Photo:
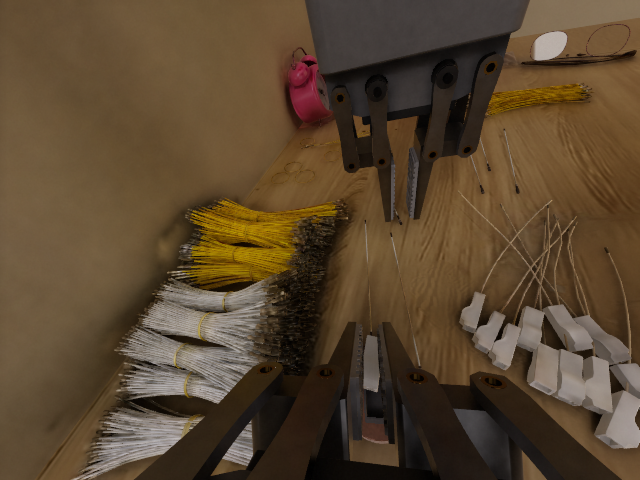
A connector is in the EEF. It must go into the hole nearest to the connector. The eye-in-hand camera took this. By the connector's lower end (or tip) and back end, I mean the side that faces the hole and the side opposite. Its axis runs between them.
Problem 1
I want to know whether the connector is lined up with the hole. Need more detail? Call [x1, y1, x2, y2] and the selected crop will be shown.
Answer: [290, 300, 440, 450]
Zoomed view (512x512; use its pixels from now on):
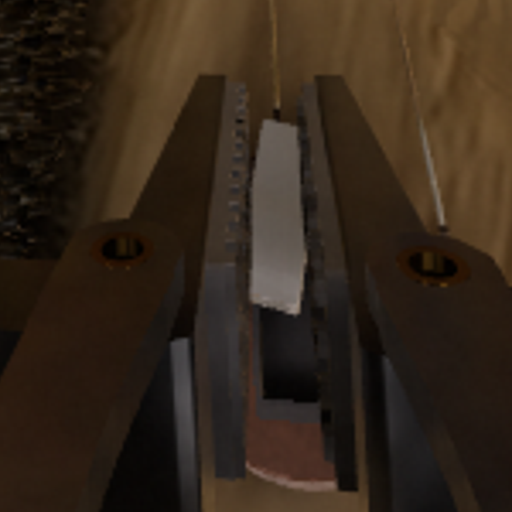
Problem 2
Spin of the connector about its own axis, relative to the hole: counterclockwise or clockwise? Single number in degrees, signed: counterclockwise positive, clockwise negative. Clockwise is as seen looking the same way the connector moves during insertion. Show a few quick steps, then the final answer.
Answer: Across its lower end, its midline runs from [250, 209] to [310, 225]
Matched to the hole, that would run from [250, 216] to [310, 219]
So it's rolled about 12° clockwise
=> -12
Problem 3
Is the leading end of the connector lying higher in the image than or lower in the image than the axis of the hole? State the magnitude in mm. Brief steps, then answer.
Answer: Lower end at [280, 217], hole at [290, 298]
Gap along the axis ≈ 6.6 mm
Pushed straight in, it lands at [282, 228]
Its miss has a component of 70.3 px toward the top of the picture
Scale that way ≈ 6.69 px/mm
Offset = 70.3 / 6.69 = 10.5 mm
=> higher, 10.5 mm
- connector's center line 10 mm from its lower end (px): [279, 199]
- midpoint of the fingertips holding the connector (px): [273, 154]
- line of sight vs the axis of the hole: 11°
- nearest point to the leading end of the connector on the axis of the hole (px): [289, 289]
